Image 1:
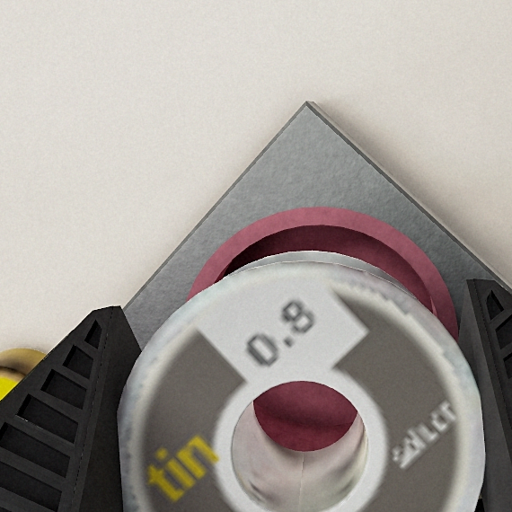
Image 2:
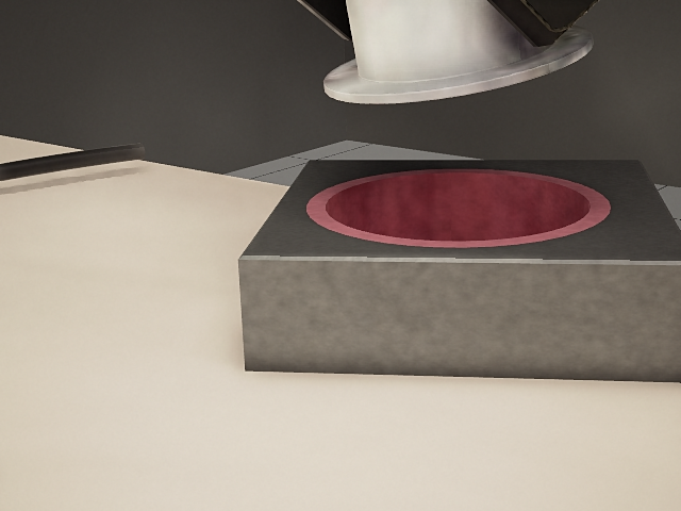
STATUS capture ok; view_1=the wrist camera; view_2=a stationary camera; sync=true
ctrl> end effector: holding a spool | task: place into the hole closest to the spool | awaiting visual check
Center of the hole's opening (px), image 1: (317, 345)
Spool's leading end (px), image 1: (306, 396)
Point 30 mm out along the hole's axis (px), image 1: (307, 397)
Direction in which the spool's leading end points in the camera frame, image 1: [-0.01, -0.01, 1.00]
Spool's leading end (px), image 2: (456, 68)
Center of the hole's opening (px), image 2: (456, 203)
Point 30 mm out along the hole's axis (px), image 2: (456, 68)
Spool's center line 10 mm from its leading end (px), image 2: (449, 22)
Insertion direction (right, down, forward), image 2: [0.03, 0.95, 0.31]
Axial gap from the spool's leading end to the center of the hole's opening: 30.0 mm
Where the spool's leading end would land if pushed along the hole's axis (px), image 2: (456, 203)
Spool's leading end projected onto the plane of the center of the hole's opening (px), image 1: (316, 345)

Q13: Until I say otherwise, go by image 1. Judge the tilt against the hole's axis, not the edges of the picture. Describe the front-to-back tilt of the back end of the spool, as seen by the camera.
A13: Leaning toward the camera

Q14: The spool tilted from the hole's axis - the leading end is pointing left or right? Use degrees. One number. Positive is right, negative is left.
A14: -2

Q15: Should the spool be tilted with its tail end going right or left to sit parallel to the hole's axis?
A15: Left
